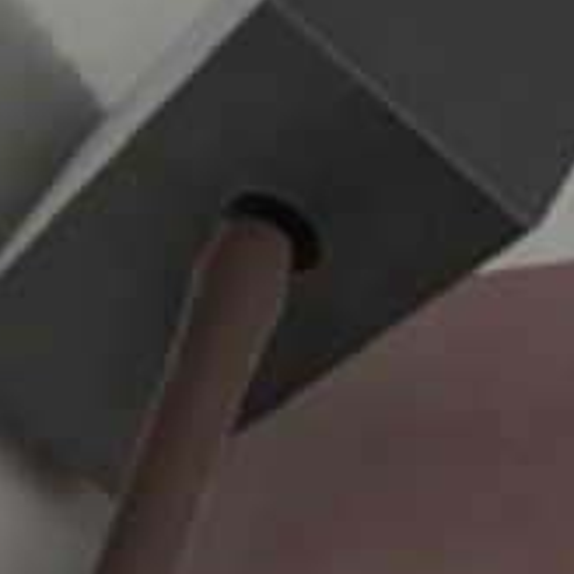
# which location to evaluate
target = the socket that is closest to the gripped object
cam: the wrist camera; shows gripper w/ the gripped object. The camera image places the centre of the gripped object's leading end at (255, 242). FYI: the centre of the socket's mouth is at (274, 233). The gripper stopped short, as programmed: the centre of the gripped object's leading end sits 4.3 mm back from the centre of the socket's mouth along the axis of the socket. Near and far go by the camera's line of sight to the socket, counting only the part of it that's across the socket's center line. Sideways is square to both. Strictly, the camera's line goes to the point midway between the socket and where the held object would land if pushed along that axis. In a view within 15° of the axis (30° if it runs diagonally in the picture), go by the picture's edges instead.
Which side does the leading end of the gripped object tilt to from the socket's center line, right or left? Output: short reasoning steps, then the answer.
Leading end at (255, 242)
30 mm back along its center line: (157, 510)
If it were straight, that would be at (90, 484)
The difference has a component of 70.3 px right
At about 12.04 px/mm, that's 70.3 / 12.04 = 5.8 mm
Its back end leans asin(5.8 / 30) = 11° that way, so its leading end points left
Final answer: left
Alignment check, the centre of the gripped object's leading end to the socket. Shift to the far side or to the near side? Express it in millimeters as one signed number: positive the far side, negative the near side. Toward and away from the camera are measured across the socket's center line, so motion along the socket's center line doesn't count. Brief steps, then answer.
Leading end at (255, 242), socket at (274, 233)
Gap along the axis ≈ 4.3 mm
Pushed straight in, it lands at (277, 210)
Its miss has a component of 20.1 px to the near side
Scale that way ≈ 6.53 px/mm
Offset = 20.1 / 6.53 = 3.1 mm
Final answer: 3.1
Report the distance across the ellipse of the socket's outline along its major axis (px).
110 px
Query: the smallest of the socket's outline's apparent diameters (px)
65 px
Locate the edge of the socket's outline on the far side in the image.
(255, 259)
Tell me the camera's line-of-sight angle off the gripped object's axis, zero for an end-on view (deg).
52 degrees
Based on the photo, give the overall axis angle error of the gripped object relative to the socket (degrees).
12 degrees
